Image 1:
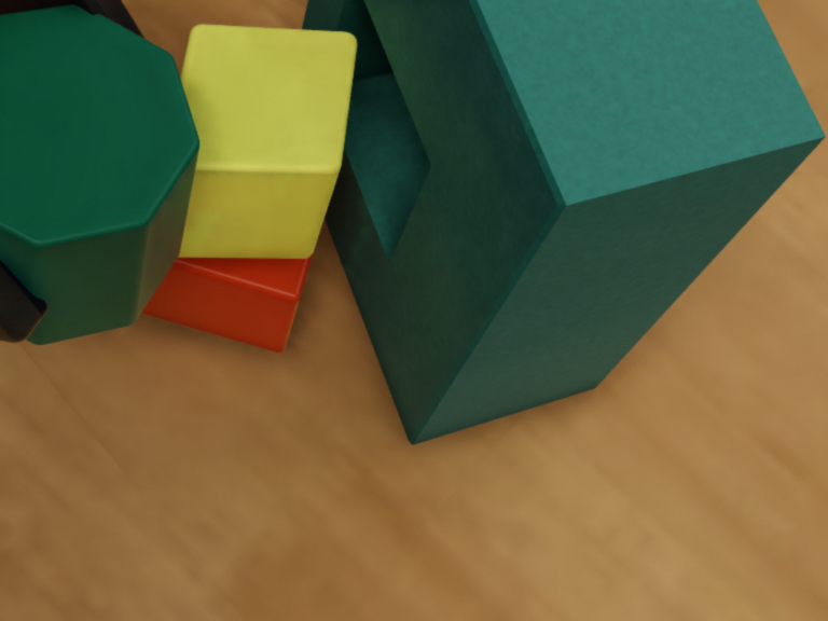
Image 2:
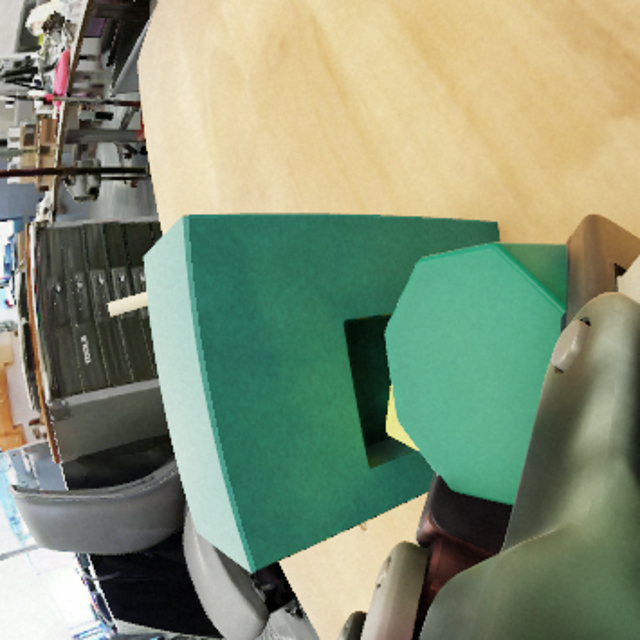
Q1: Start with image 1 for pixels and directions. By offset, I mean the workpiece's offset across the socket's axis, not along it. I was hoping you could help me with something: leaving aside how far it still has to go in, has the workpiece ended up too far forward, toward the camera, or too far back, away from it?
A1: forward
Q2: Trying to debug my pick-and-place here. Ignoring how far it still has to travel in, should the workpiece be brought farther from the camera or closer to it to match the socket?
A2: Farther
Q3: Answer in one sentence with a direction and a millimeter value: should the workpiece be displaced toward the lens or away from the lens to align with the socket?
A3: It should be displaced 20.8 mm away from the lens.
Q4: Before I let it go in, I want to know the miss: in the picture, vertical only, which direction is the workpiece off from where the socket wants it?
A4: Up
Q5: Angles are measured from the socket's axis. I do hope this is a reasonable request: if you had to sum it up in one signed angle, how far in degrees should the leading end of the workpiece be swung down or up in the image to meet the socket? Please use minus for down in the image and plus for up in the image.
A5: +3°
